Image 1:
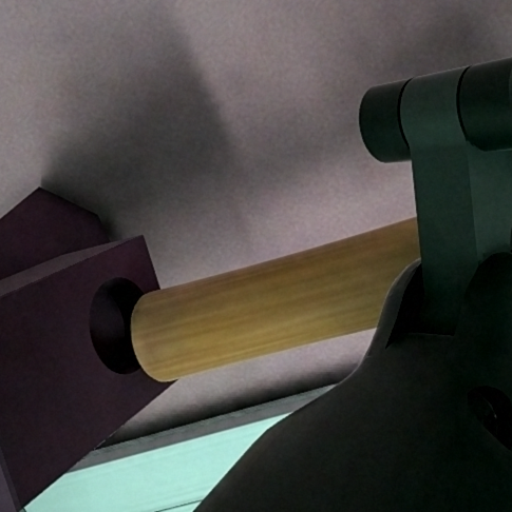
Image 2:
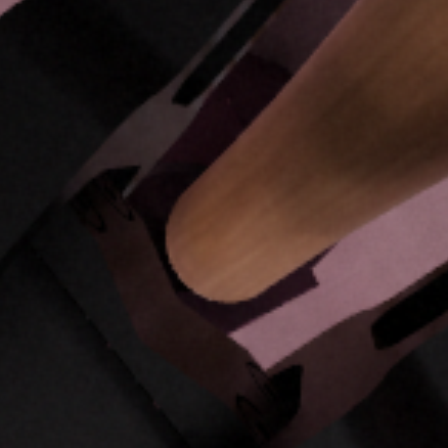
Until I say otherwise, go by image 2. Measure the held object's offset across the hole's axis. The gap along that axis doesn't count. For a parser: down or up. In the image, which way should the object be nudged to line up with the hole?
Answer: up
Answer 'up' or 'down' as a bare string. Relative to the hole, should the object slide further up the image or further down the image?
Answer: up
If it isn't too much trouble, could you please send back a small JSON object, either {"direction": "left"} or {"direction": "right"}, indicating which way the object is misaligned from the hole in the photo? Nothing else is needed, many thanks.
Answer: {"direction": "right"}
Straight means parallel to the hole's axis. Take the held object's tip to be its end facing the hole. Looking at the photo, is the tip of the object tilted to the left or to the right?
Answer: To the left.
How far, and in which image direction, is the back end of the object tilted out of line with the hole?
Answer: 5° to the right
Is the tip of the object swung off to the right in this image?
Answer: No.
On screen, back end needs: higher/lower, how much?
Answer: Lower, 5°
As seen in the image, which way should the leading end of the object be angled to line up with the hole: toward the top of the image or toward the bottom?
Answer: top
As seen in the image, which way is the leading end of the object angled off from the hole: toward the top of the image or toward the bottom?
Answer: bottom
